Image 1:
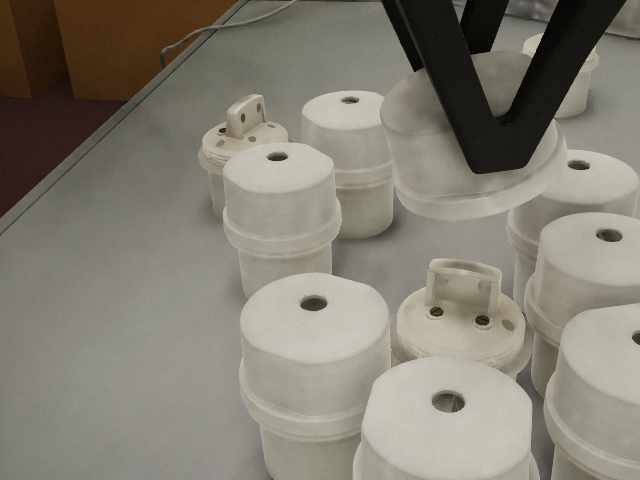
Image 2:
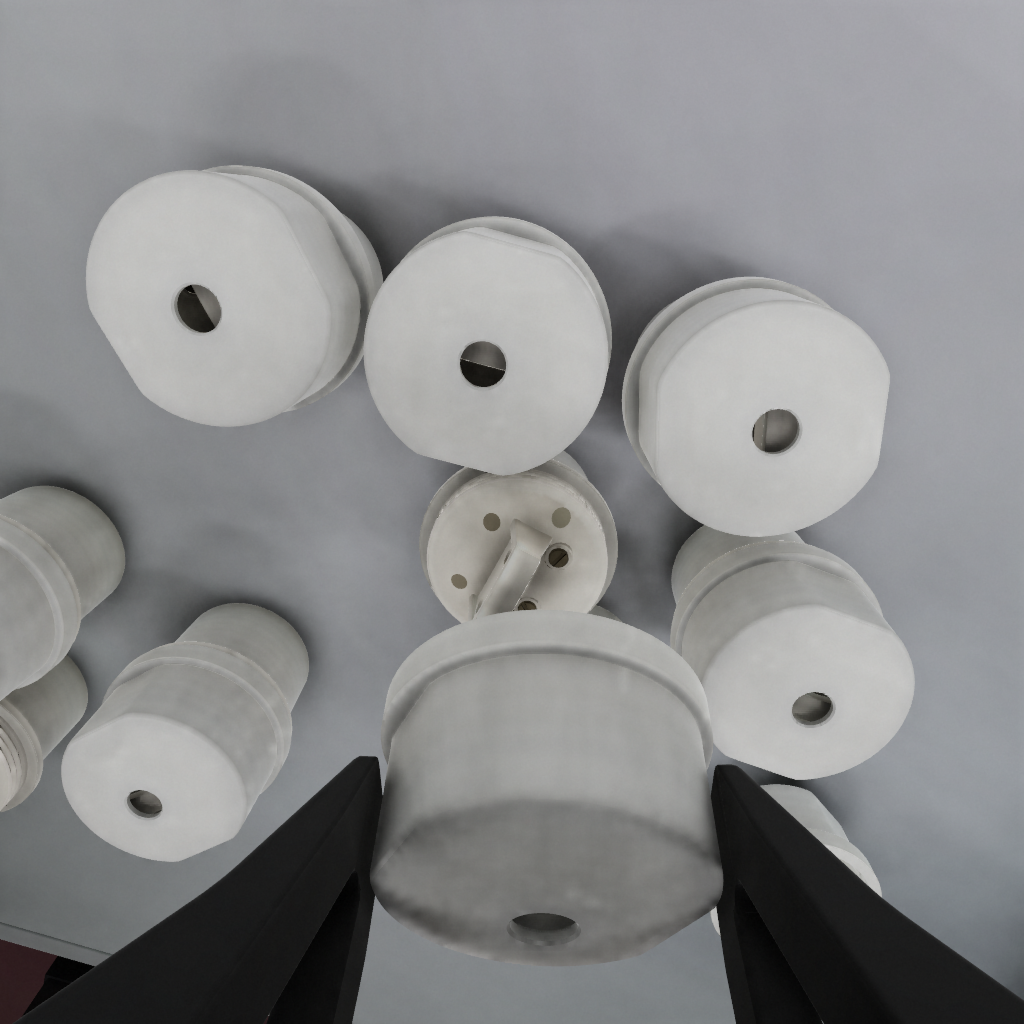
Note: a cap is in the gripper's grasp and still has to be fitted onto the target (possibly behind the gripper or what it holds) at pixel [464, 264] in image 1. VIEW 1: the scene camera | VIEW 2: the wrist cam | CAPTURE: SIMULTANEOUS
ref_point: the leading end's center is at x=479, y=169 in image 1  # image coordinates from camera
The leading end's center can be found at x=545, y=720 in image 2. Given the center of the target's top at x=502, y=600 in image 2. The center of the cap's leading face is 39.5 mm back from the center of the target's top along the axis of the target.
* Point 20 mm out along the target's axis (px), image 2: x=495, y=652
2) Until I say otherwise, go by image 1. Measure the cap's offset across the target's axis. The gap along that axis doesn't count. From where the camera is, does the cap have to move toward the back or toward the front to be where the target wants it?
back
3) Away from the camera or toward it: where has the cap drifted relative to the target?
Toward it
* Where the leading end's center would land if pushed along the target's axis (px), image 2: x=546, y=601
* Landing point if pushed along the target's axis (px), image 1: x=472, y=280
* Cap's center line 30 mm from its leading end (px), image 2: x=543, y=919
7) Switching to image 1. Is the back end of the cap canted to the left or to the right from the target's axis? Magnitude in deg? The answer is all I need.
Left, 15.5°
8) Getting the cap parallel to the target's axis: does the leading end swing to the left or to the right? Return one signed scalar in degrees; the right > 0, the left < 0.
-15.5
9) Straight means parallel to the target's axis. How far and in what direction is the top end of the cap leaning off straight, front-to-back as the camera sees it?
5.2° toward the camera
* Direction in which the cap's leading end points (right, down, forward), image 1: [0.32, 0.79, 0.53]
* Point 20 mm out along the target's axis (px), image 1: x=467, y=211
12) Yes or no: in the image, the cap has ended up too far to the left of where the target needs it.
No
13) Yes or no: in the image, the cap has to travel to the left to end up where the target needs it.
Yes
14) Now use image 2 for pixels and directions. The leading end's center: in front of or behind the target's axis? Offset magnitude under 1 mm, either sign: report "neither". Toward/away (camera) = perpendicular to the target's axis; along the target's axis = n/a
neither
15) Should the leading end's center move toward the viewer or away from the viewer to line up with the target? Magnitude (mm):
Away, 0.6 mm
